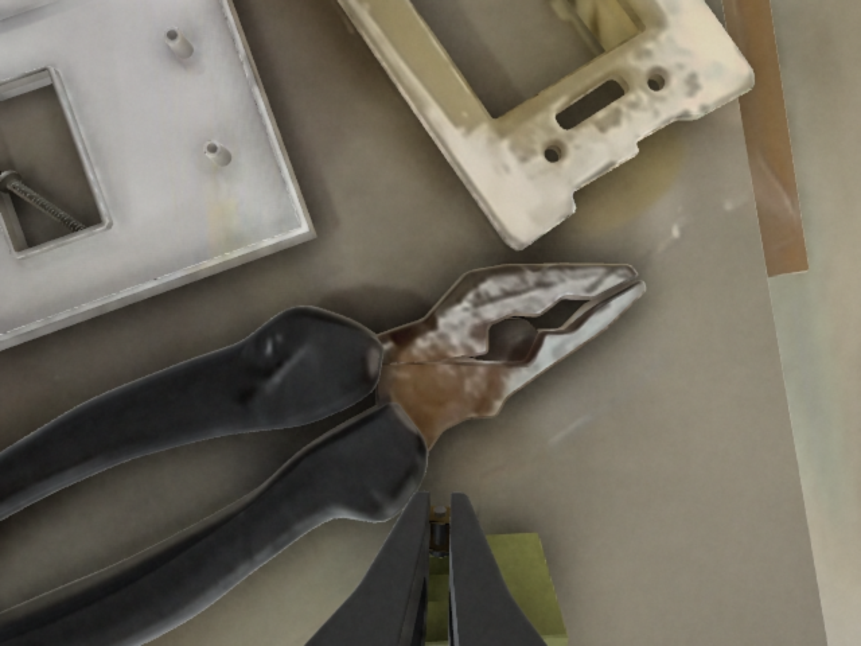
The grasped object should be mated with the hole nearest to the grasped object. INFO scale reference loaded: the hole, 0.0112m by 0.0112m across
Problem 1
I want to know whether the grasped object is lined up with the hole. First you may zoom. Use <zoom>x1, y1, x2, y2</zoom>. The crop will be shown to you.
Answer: <zoom>350, 476, 520, 646</zoom>
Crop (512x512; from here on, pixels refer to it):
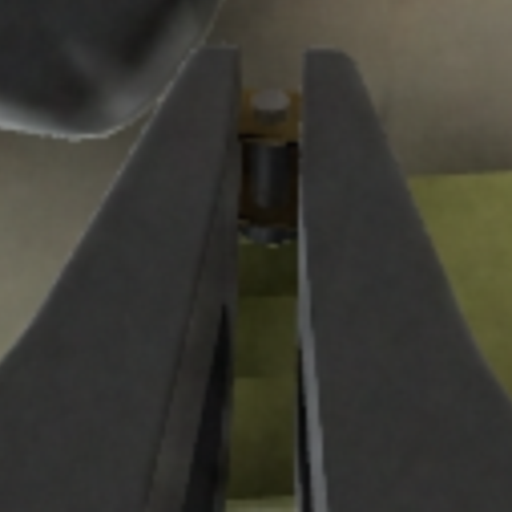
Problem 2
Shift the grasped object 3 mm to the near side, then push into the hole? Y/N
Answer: No. That move goes the wrong way. Swing the grasped object's rear end 13° to the near side, pivoting on its leading end. Turn it 10° counterclockwise, as seen from its rear end. Move the grasped object 3 mm to the far side. Then slide it straight in.
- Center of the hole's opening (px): (274, 306)
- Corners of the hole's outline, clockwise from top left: (197, 245), (341, 238), (357, 371), (200, 380)
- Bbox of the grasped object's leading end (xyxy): [235, 210, 307, 257]
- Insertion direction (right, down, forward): [0.02, 0.90, 0.43]
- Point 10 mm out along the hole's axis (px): (272, 209)
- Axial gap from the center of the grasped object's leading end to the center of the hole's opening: 11 mm
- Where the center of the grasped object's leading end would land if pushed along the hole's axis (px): (273, 345)
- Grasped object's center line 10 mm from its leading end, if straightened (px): (270, 126)
